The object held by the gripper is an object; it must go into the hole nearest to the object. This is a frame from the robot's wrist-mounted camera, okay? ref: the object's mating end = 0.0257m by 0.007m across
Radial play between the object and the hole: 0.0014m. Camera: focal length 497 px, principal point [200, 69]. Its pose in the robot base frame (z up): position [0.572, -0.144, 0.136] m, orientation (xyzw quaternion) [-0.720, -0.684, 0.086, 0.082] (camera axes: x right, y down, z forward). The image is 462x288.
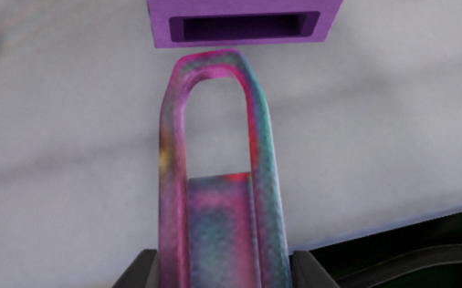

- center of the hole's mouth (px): [243, 27]
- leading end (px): [210, 56]
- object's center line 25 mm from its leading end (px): [216, 151]
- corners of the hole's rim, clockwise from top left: [181, 18], [307, 13], [299, 35], [183, 40]
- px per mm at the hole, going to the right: 4.3
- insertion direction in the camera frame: [-0.05, -0.90, 0.44]
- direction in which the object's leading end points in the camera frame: [-0.05, -0.90, 0.43]
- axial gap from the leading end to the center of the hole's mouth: 1.1 mm
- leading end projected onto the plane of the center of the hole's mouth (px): [210, 52]

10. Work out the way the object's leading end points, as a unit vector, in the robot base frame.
[-0.98, 0.00, -0.21]

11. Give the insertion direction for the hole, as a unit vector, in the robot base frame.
[-0.98, 0.00, -0.21]

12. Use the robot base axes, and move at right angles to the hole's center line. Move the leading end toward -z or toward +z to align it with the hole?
+z

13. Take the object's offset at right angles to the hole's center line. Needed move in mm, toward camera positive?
11.5 mm

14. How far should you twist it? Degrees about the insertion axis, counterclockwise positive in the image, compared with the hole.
-15

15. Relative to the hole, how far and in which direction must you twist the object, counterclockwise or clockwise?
Twist it 15° clockwise.
